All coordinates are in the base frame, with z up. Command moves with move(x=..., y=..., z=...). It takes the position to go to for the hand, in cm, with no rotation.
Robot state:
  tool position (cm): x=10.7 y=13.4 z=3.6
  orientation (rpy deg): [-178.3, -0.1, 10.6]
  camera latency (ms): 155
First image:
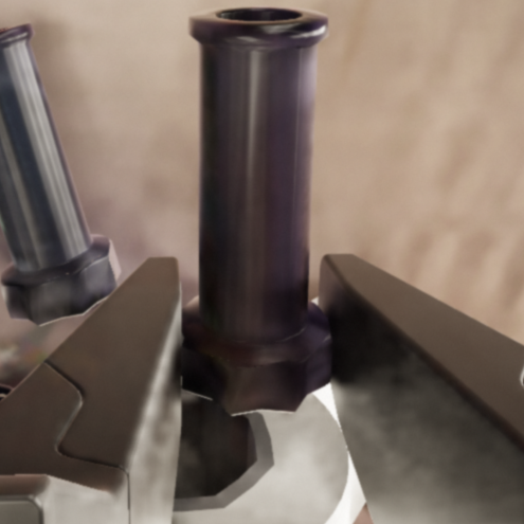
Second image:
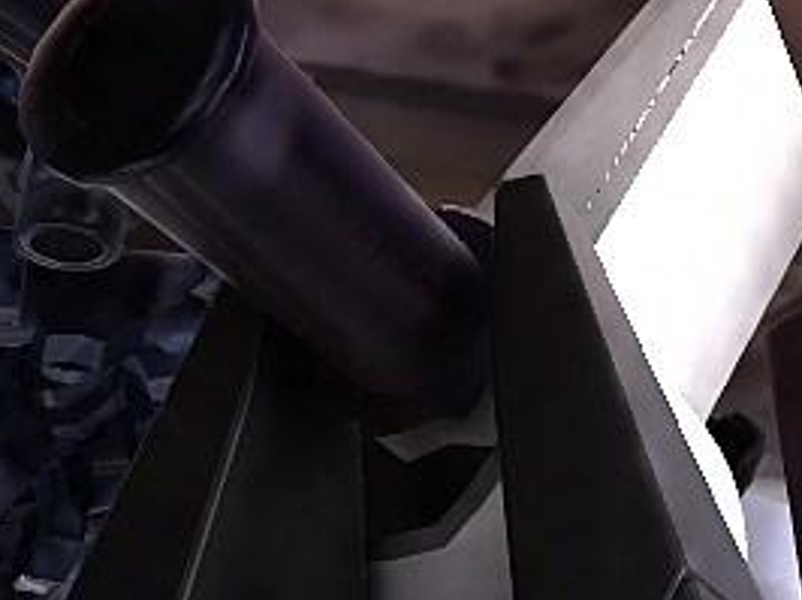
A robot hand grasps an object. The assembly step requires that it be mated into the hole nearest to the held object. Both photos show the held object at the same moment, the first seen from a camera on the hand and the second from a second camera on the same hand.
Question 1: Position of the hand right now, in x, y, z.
x=10.7 y=13.4 z=3.6
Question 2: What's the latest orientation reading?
[-178.3, -0.1, 10.6]
